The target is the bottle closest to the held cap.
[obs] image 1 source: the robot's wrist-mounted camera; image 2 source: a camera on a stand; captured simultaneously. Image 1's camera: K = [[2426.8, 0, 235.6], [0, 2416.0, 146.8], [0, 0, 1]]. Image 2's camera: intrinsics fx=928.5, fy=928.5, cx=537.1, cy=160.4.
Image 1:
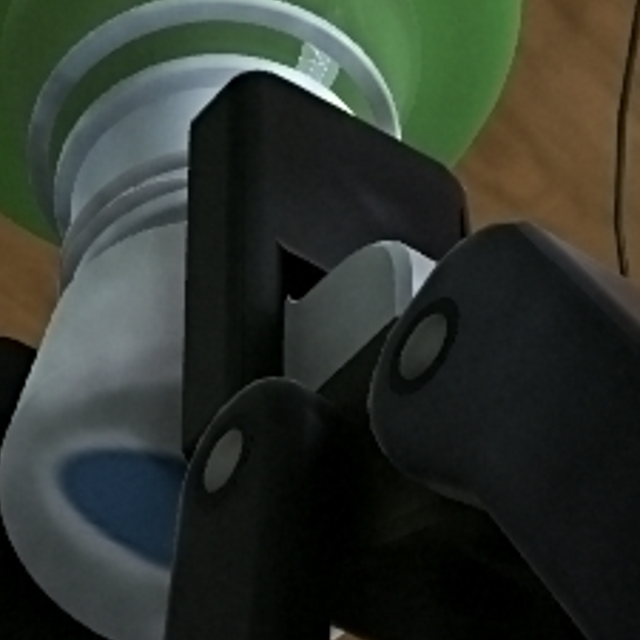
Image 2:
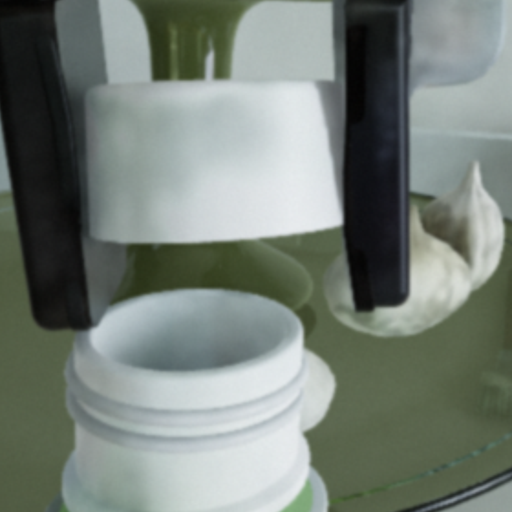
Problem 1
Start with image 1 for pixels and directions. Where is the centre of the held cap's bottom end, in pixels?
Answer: (234, 382)

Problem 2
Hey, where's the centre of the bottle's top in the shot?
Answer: (224, 326)

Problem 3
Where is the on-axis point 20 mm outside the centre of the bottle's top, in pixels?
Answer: (232, 491)

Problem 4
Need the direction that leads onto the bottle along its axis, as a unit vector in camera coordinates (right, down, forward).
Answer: [-0.03, -0.57, 0.82]

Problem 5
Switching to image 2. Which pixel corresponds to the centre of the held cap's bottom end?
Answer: (227, 225)

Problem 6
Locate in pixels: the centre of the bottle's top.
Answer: (193, 327)

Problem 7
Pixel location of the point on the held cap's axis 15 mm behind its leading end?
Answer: (221, 100)

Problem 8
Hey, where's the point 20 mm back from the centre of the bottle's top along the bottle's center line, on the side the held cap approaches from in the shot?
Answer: (193, 166)

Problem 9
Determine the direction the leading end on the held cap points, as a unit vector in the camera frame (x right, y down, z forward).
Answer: [0.03, 1.00, 0.06]

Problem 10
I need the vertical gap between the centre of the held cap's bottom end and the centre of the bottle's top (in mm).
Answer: 12 mm

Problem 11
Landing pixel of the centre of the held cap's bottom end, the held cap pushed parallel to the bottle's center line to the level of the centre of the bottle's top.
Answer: (226, 319)

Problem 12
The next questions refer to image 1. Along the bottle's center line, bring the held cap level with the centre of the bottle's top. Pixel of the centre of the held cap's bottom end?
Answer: (229, 285)

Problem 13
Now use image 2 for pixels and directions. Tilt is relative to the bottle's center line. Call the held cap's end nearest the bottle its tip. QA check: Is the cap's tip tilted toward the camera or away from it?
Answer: The tip is tilted 12° toward the camera.

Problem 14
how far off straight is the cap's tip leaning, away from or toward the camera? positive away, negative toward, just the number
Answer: -12°

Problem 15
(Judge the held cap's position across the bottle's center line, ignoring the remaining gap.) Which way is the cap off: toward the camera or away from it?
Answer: Away from the camera, 2 mm.

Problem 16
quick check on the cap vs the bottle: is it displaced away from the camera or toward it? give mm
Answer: away from the camera, 2 mm

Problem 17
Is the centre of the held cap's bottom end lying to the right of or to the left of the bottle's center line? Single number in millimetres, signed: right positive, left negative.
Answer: +4

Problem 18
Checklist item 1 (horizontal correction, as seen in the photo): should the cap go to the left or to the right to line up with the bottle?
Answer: Left

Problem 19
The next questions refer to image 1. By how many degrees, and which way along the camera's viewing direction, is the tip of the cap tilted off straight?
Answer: 4° away from the camera

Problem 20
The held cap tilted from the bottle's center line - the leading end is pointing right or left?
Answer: right

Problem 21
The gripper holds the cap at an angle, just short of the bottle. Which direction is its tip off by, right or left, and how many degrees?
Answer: Right, 12 degrees

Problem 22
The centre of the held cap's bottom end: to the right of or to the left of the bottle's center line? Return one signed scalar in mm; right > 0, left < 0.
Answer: +1
